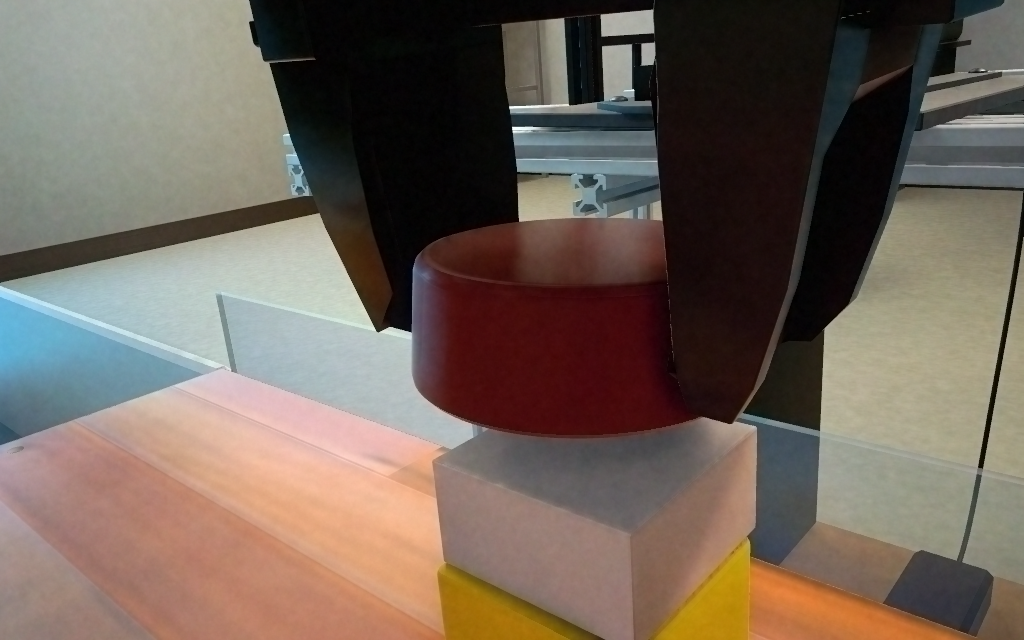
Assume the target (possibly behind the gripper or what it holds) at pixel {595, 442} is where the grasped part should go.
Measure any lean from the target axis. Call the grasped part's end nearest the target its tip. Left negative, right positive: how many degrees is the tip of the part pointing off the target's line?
-3°
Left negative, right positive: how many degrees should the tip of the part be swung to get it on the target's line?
3°
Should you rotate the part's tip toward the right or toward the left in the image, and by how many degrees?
Toward the right, 3°
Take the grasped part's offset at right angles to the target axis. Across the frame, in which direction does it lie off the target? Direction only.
left
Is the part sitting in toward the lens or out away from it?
out
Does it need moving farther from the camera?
No.
